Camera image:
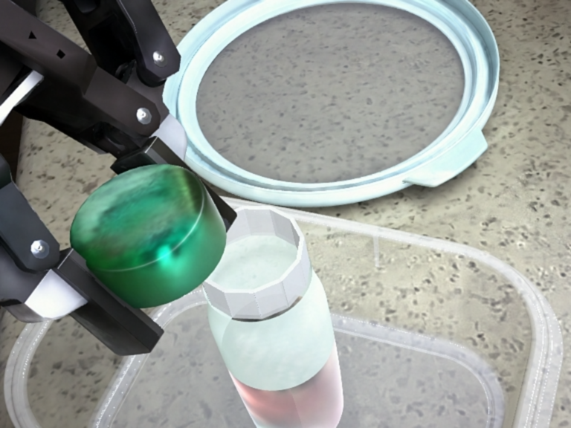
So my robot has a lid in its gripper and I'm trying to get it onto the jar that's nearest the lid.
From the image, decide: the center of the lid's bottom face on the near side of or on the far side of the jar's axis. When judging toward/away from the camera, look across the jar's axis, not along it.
Near side

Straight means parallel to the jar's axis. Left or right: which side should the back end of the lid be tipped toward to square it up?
Right

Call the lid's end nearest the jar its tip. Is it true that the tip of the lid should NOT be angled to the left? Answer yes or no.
no

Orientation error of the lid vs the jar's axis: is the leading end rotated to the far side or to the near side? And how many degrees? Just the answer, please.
5° to the near side

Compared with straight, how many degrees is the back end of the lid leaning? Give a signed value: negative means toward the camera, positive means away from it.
+5°
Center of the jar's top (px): (248, 247)
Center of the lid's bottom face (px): (159, 252)
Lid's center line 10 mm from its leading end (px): (146, 230)
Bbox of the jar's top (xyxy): [193, 205, 303, 293]
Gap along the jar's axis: 19.0 mm
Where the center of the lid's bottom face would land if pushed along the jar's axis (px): (175, 289)
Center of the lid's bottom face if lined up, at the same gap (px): (236, 208)
